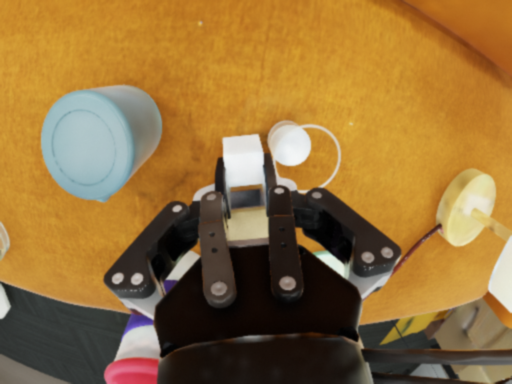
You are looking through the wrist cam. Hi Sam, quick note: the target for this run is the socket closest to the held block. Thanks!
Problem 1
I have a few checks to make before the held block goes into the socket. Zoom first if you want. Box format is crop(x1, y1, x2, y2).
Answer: crop(170, 140, 290, 260)
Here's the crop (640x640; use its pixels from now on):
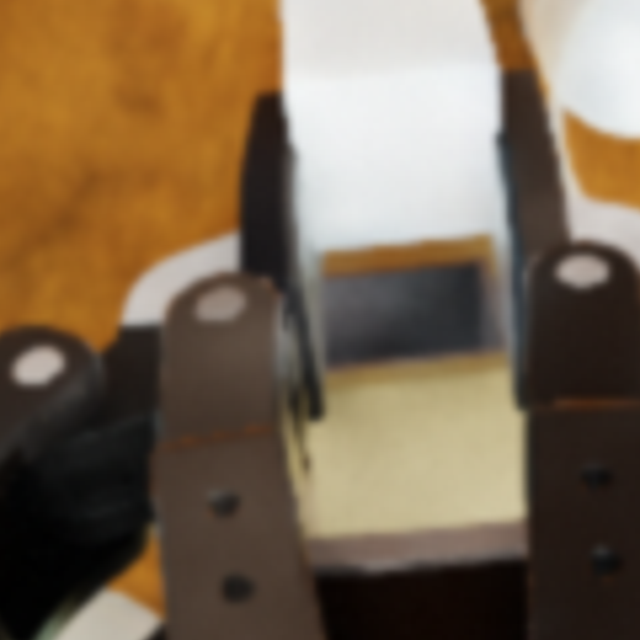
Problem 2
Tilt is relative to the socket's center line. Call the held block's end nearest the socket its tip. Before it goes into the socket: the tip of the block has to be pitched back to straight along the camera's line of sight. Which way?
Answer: Toward the lens
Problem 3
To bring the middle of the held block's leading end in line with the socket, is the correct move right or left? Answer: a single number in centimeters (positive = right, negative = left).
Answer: -0.16
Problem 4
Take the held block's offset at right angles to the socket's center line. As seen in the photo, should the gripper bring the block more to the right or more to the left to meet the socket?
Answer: It should bring it more to the left.
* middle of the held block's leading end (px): (397,186)
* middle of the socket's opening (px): (396,312)
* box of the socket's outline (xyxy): [300, 262, 504, 369]
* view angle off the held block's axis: 54°
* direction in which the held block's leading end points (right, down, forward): [0.04, 0.77, 0.64]
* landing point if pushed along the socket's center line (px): (409,324)
